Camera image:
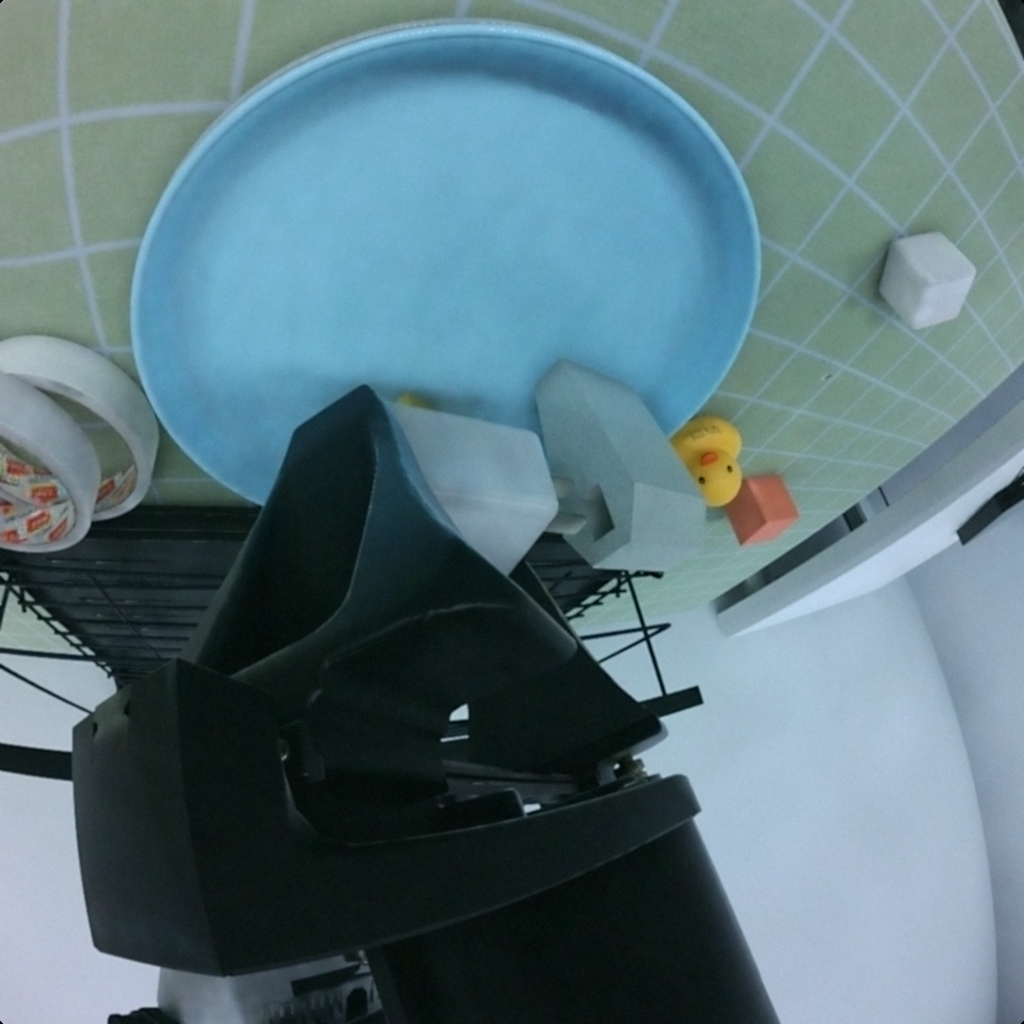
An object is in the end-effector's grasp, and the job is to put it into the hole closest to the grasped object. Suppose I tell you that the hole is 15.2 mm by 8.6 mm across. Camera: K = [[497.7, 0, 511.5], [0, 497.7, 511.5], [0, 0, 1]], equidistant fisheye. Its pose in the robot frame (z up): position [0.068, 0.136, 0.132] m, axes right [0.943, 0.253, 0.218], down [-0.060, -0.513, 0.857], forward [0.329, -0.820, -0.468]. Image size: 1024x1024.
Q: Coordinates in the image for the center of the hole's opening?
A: (597, 512)
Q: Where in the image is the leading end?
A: (576, 506)
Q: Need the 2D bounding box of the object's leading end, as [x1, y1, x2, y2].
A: [564, 479, 589, 535]
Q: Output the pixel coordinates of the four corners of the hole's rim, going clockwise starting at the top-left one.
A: (580, 497), (598, 482), (615, 528), (594, 542)
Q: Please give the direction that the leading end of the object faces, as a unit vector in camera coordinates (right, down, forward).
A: [0.89, 0.13, 0.43]
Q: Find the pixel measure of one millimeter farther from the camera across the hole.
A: 2.5
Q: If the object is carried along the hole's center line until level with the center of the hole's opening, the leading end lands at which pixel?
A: (595, 510)
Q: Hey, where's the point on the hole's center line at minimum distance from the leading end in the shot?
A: (577, 509)
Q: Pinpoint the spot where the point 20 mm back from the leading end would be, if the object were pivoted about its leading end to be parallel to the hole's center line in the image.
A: (518, 497)
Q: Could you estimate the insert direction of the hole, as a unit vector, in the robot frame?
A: [0.94, -0.33, 0.00]
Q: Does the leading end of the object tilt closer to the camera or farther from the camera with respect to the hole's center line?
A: closer
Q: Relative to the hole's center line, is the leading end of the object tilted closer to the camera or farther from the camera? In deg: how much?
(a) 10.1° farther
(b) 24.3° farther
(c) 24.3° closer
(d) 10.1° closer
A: d
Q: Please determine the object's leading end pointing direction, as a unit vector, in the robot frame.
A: [0.98, -0.19, 0.10]
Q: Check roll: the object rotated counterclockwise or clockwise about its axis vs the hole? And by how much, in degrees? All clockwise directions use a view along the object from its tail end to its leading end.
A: 5.8° counterclockwise
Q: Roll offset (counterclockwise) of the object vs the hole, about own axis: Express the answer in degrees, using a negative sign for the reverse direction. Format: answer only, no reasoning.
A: 5.8
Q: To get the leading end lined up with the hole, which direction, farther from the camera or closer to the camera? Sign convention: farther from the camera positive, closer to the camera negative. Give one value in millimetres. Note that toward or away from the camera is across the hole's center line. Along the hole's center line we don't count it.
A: -0.6
